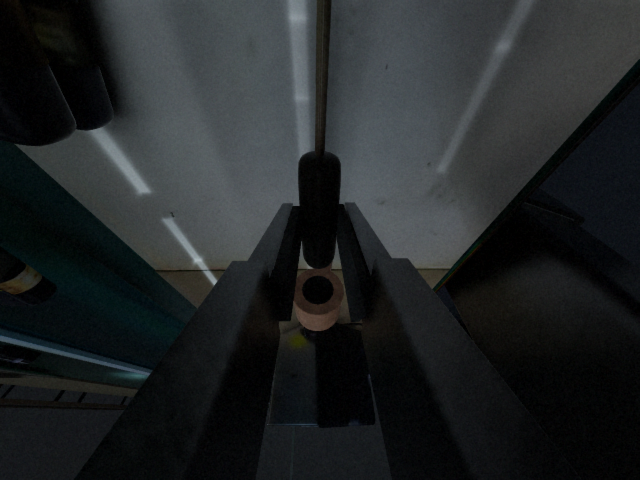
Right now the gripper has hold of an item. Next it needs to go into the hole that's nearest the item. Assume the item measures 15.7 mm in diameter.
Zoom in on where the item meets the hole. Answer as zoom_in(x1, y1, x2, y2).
zoom_in(220, 130, 460, 370)
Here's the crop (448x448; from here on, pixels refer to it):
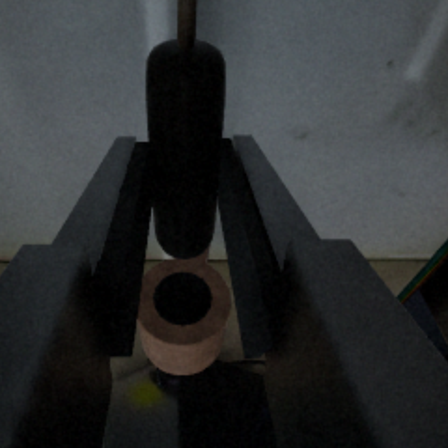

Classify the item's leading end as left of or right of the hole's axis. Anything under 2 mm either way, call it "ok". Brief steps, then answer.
Leading end at (184, 242), hole at (182, 297)
Gap along the axis ≈ 43.4 mm
Pushed straight in, it lands at (183, 313)
Its miss has a component of 1.1 px right
Scale that way ≈ 2.68 px/mm
Offset = 1.1 / 2.68 = 0.4 mm
=> ok

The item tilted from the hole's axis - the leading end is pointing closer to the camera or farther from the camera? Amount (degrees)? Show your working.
Leading end at (184, 242)
50 mm back along its center line: (185, 69)
If it were straight, that would be at (186, 65)
The difference has a component of 3.9 px closer to the camera
At about 2.71 px/mm, that's 3.9 / 2.71 = 1.4 mm
Its tail end leans asin(1.4 / 50) = 2° that way, so its leading end points farther from the camera
=> 2° farther

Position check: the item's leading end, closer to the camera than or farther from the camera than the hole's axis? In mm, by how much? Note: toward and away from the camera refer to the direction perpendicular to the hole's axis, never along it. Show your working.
Leading end at (184, 242), hole at (182, 297)
Gap along the axis ≈ 43.4 mm
Pushed straight in, it lands at (183, 313)
Its miss has a component of 16.7 px closer to the camera
Scale that way ≈ 2.48 px/mm
Offset = 16.7 / 2.48 = 6.7 mm
=> 6.7 mm closer

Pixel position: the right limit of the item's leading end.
(208, 242)

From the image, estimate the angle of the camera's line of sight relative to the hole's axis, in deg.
28

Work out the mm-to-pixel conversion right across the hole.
2.6

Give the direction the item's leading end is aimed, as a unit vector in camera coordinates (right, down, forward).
[-0.01, 0.66, 0.75]
